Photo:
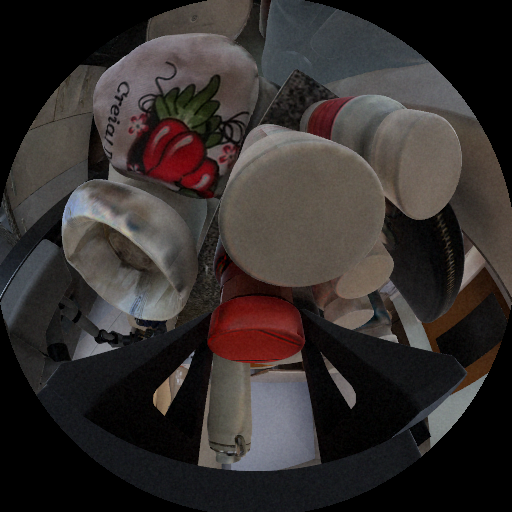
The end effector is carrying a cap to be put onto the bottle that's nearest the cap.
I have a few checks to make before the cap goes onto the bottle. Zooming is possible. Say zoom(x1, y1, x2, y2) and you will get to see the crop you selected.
zoom(180, 230, 330, 380)
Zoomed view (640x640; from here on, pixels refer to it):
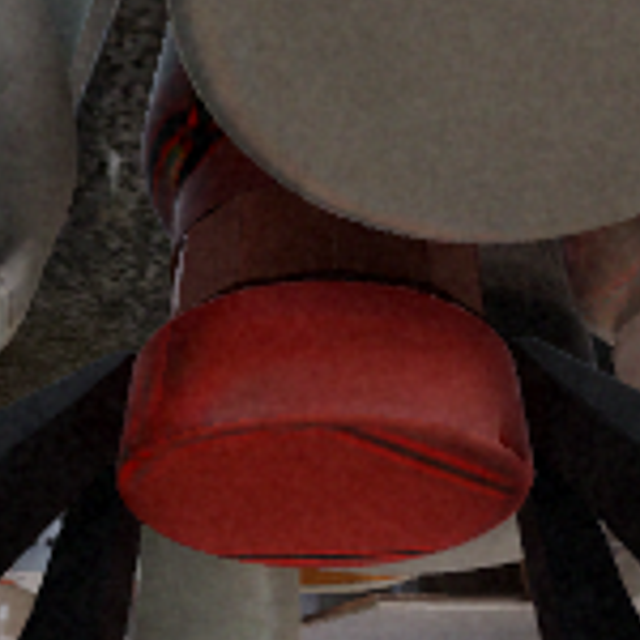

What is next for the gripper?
Tilt the cap's rear end 4 deg to the far side, pivoting on its leading end. Then guide it straight on.

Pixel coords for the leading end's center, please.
[324, 393]

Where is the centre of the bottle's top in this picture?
[328, 360]

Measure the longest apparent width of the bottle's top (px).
323

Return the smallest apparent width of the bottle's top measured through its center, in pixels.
153

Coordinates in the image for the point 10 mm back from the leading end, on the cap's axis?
[325, 465]

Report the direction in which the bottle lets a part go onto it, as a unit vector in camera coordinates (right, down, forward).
[-0.01, -0.68, 0.73]

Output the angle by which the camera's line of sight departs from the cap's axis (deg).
60

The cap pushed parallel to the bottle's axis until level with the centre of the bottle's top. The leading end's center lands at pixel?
[324, 360]

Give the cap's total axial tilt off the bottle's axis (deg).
4
